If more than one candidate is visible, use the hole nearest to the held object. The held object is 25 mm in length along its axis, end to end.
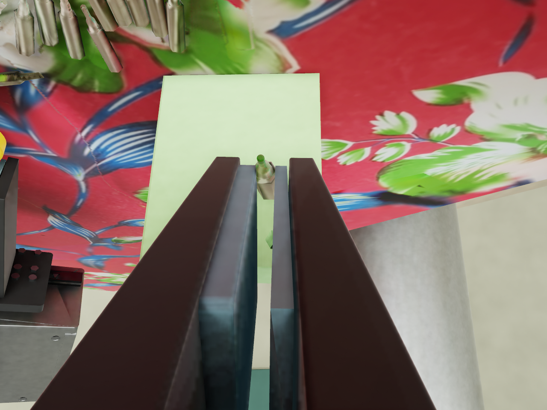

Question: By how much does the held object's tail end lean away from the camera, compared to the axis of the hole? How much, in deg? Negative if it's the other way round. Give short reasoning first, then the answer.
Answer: If it were straight, the held object would be seen about 21° from end-on
It's seen about 12° from end-on
Its tail end leans 21 - 12 = 9° toward the camera, so its leading end points away from the camera
Answer: -9

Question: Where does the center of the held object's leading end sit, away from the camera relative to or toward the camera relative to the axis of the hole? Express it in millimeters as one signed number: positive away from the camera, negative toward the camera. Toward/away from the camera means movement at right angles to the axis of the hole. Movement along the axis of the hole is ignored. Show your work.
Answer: Leading end at [269, 191], hole at [276, 239]
Gap along the axis ≈ 30.4 mm
Pushed straight in, it lands at [275, 230]
Its miss has a component of 9.4 px away from the camera
Scale that way ≈ 3.43 px/mm
Offset = 9.4 / 3.43 = 2.7 mm
Answer: 2.7

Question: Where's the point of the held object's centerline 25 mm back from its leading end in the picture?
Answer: [260, 157]

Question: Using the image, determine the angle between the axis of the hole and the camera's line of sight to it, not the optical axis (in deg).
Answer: 14°

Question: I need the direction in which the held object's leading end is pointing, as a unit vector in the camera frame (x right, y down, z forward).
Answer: [0.04, 0.17, 0.98]
